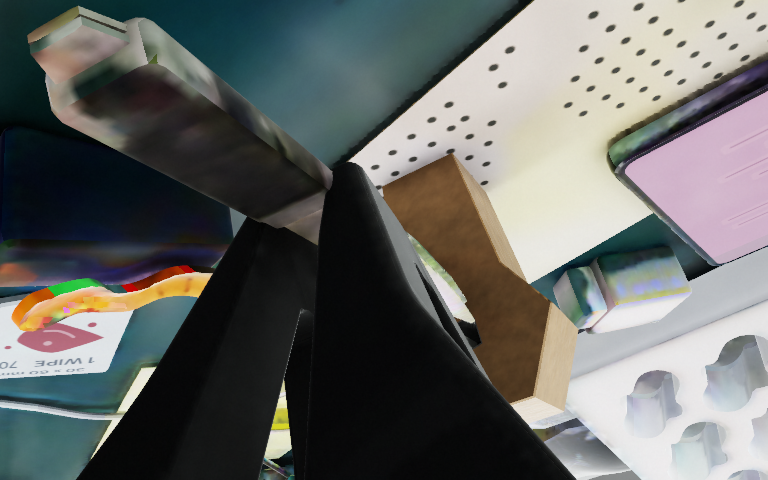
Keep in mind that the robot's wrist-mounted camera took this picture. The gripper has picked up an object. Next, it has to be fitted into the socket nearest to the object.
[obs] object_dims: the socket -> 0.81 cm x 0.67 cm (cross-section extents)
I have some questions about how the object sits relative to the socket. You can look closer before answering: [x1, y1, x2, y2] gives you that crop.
[390, 230, 540, 380]
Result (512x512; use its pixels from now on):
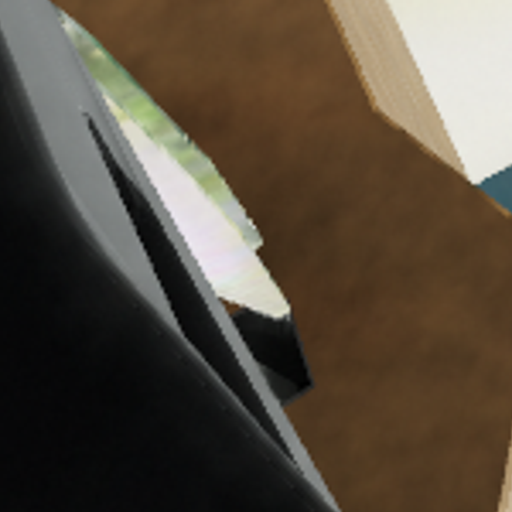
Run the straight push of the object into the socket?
No. Tilt the object's back end 9 degrees left and 7 degrees up in the image, pivoting on its leading end. Turn it 3 degrees clockwise, as seen from its back end. Shift the object 4 mm left and 4 mm down in the image. Then slide it straight in.
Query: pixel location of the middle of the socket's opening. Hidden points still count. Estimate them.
[259, 359]
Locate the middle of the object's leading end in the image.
[267, 276]
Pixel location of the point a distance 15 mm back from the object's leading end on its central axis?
[226, 247]
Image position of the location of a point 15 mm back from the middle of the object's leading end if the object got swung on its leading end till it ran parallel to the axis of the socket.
[193, 225]
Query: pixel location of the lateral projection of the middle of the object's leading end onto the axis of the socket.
[217, 334]
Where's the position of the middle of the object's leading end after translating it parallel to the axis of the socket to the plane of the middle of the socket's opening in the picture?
[307, 303]
